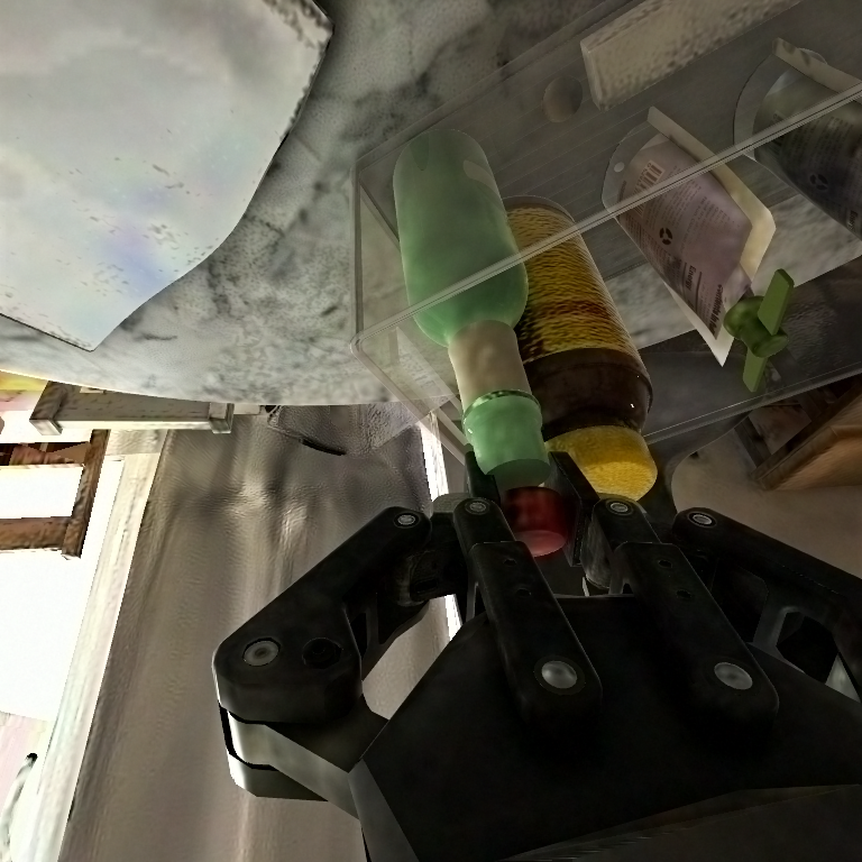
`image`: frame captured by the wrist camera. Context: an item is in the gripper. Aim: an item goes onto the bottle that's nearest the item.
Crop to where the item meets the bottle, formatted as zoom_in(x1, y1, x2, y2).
zoom_in(460, 430, 610, 580)
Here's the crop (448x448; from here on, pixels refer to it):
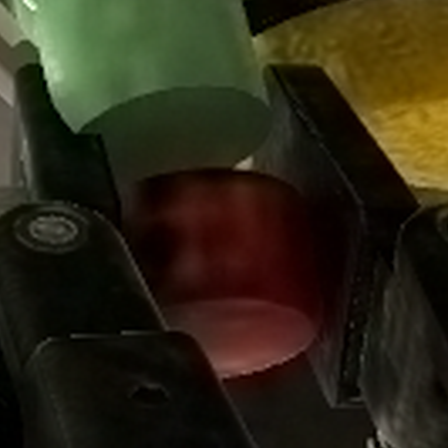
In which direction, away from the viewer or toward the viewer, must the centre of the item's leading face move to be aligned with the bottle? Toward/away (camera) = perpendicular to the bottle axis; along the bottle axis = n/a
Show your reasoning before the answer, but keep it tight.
Leading end at (189, 221), bottle at (169, 143)
Gap along the axis ≈ 5.7 mm
Pushed straight on, it lands at (176, 173)
Its miss has a component of 31.0 px away from the viewer
Scale that way ≈ 4.43 px/mm
Offset = 31.0 / 4.43 = 7.0 mm
Answer: Toward
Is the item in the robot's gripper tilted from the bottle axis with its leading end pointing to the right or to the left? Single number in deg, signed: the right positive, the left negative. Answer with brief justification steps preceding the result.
Leading end at (189, 221)
10 mm back along its center line: (202, 310)
If it were straight, that would be at (211, 309)
The difference has a component of 9.0 px to the left
At about 10.09 px/mm, that's 9.0 / 10.09 = 0.9 mm
Its back end leans asin(0.9 / 10) = 5° that way, so its leading end points to the right
Answer: 5
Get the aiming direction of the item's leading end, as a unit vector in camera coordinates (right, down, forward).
[-0.03, -0.82, 0.58]
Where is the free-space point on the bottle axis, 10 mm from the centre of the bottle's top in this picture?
(191, 230)
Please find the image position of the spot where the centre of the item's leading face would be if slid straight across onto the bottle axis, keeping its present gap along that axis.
(181, 192)
